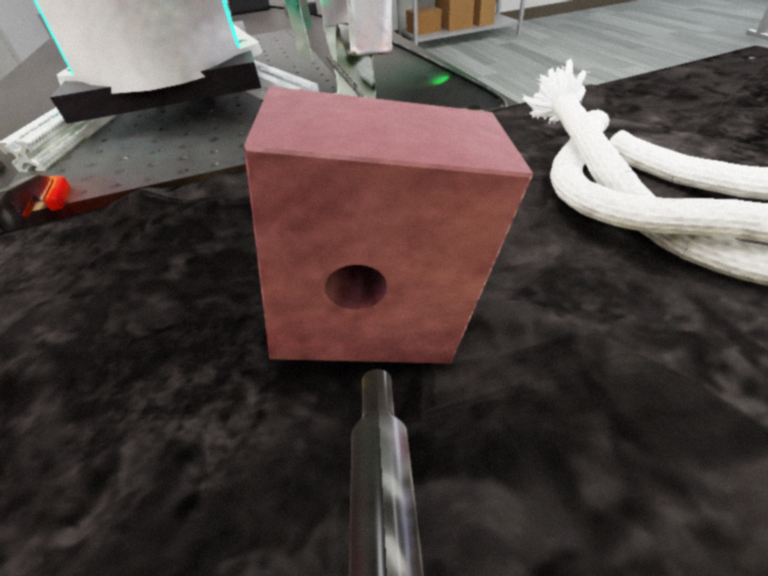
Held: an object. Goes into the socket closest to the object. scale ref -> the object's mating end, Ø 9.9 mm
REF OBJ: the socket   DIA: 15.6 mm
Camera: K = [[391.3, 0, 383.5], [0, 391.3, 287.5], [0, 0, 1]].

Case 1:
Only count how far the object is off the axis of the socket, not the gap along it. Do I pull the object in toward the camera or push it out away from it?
Pull it in toward the camera, 1.6 mm.
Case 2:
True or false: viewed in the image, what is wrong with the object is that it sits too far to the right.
True
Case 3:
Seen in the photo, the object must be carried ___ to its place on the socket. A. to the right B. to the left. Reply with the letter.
B
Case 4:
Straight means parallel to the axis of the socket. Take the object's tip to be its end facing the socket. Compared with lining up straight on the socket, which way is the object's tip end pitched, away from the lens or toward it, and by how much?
Away from the lens, 10.7°
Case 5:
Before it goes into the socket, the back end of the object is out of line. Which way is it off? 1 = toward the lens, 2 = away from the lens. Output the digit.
1
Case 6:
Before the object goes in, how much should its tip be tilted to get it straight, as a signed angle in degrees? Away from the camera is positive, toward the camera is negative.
-10.7°
